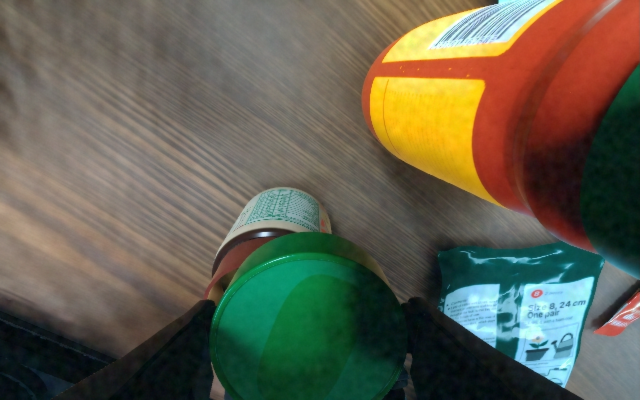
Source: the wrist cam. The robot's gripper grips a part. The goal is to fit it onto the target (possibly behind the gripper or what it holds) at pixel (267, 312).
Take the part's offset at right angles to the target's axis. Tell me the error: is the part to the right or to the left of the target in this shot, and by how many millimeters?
To the right, 18 millimeters
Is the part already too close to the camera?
Yes
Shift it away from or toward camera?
Away
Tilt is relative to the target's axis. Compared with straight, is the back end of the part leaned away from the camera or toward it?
Toward the camera
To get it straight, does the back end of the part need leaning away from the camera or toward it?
Away from the camera
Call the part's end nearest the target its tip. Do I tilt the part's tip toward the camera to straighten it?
Yes.
